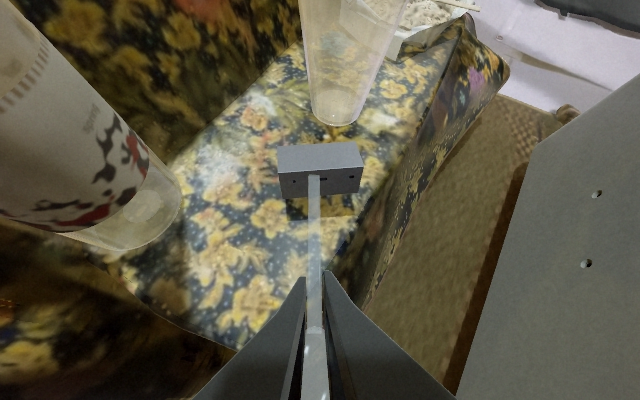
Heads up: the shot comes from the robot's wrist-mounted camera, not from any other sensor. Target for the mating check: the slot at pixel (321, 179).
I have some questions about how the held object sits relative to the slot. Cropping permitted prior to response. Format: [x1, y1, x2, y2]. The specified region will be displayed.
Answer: [280, 140, 380, 240]
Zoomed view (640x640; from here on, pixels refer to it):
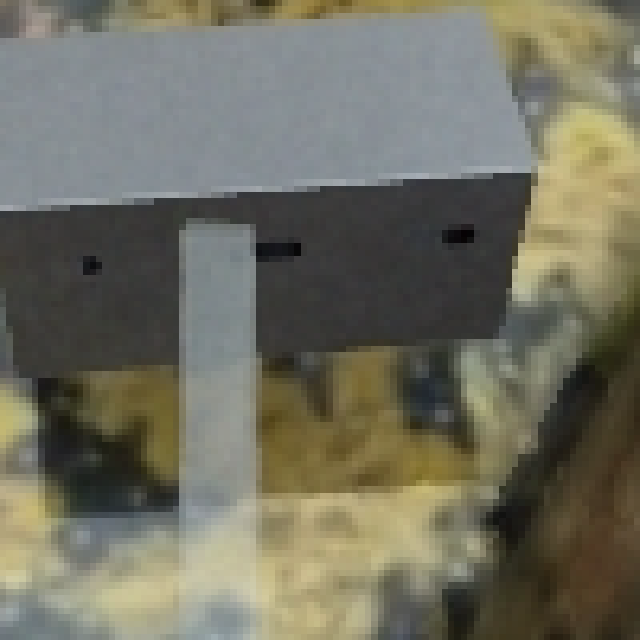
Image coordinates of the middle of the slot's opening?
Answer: [265, 251]
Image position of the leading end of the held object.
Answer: [218, 225]
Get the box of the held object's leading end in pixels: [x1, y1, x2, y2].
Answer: [182, 217, 254, 233]
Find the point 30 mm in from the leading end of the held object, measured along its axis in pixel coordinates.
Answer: [220, 511]
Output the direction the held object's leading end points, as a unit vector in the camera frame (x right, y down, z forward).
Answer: [-0.02, -0.88, 0.48]
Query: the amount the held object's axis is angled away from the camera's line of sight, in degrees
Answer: 55 degrees
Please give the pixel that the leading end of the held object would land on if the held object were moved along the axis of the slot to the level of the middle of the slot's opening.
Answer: [215, 204]
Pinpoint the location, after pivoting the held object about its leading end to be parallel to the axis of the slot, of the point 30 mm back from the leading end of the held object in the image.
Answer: [258, 478]
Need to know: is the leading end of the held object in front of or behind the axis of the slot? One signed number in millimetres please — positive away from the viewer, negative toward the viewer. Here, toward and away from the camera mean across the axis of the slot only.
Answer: -7.8
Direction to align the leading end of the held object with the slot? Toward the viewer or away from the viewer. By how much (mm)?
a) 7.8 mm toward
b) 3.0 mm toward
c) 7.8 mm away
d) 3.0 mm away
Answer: c
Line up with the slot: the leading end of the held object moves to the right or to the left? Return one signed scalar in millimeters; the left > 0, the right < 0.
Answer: -4.2
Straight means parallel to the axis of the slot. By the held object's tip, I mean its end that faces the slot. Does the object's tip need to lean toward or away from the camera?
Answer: It needs to lean away from the camera.
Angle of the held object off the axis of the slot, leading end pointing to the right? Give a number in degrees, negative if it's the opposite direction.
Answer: 7
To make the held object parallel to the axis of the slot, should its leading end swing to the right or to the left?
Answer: left
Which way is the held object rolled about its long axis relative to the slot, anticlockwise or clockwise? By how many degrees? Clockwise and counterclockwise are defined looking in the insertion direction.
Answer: Can't tell exactly from this view: probably between 17 degrees clockwise and 14 degrees anticlockwise. A closer look or another angle would help.
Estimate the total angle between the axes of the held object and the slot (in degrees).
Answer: 12 degrees
